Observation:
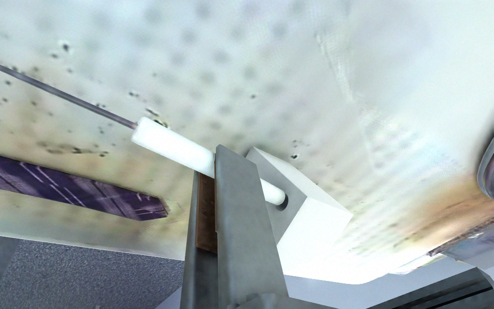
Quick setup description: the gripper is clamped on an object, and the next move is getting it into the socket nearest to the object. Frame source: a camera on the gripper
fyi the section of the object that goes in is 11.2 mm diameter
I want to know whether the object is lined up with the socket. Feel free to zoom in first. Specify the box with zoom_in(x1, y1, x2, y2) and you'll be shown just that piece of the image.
zoom_in(220, 150, 320, 250)
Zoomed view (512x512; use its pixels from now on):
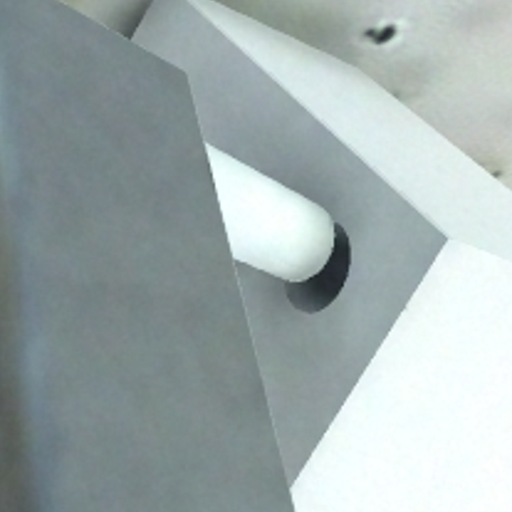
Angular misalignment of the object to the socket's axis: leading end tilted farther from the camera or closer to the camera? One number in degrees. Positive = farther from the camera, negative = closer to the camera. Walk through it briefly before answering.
If it were straight, the object would be seen about 50° from end-on
It's seen about 49° from end-on
Its tail end leans 50 - 49 = 1° closer to the camera, so its leading end points farther from the camera
=> 1
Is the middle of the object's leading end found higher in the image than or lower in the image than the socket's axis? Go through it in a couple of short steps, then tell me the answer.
Leading end at [310, 246], socket at [316, 265]
Gap along the axis ≈ 0.3 mm
Pushed straight in, it lands at [312, 247]
Its miss has a component of 16.0 px up in the image
Scale that way ≈ 8.08 px/mm
Offset = 16.0 / 8.08 = 2.0 mm
=> Higher
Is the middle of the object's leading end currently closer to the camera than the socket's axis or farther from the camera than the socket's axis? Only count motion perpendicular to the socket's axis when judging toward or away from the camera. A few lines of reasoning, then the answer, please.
Leading end at [310, 246], socket at [316, 265]
Gap along the axis ≈ 0.3 mm
Pushed straight in, it lands at [312, 247]
Its miss has a component of 9.4 px farther from the camera
Scale that way ≈ 5.31 px/mm
Offset = 9.4 / 5.31 = 1.8 mm
=> Farther
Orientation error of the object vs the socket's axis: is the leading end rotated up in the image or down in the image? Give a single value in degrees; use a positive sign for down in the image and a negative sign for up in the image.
4
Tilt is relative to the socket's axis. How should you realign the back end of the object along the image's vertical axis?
Tilt it down
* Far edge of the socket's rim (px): [287, 254]
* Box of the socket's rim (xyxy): [283, 219, 350, 313]
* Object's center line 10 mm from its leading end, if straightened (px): [251, 225]
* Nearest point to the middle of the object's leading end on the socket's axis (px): [314, 265]
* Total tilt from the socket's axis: 4°
